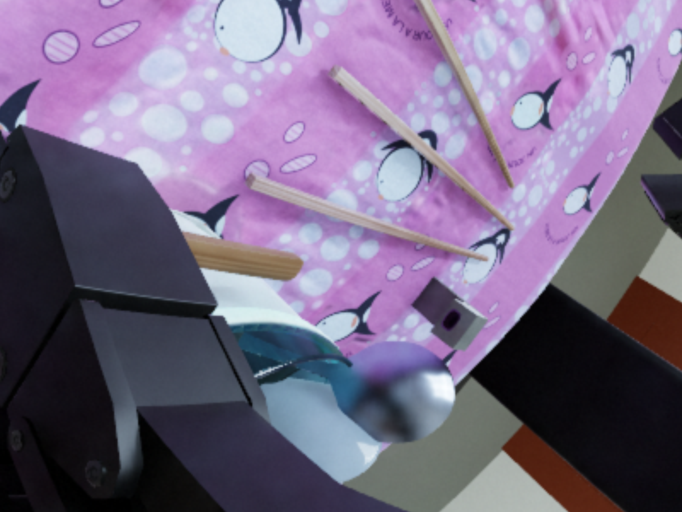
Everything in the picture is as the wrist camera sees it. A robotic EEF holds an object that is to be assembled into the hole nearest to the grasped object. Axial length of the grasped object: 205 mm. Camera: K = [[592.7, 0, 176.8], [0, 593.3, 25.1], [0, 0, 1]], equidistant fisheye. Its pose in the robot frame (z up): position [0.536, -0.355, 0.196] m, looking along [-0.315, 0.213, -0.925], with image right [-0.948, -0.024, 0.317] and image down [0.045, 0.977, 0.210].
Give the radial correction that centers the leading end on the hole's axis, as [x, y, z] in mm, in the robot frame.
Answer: [1.1, 0.8, -1.8]

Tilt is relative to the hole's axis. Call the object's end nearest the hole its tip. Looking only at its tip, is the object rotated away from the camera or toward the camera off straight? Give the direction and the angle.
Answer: Toward the camera, 4.8°

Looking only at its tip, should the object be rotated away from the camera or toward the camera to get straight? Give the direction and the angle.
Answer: Away from the camera, 4.8°

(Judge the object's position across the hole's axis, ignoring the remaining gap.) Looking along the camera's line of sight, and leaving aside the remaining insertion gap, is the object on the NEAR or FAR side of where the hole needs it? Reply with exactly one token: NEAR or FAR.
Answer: NEAR

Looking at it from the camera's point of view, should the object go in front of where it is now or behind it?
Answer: behind

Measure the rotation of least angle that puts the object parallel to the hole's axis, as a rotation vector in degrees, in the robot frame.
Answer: [0, -3, -8]

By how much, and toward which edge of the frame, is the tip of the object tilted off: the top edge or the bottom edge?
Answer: 6.5° toward the top edge

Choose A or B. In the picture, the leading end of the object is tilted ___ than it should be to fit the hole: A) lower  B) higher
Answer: B

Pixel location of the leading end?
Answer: (296, 268)

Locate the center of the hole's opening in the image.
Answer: (451, 320)

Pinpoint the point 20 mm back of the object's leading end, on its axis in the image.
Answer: (259, 261)

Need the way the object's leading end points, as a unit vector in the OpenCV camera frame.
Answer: [0.75, 0.39, 0.54]

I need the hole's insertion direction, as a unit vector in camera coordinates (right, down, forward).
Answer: [0.66, 0.49, 0.58]

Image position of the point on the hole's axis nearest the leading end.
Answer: (290, 268)

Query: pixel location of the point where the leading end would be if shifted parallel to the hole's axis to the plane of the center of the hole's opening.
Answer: (454, 320)

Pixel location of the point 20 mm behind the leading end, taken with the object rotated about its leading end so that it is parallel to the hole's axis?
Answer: (265, 256)
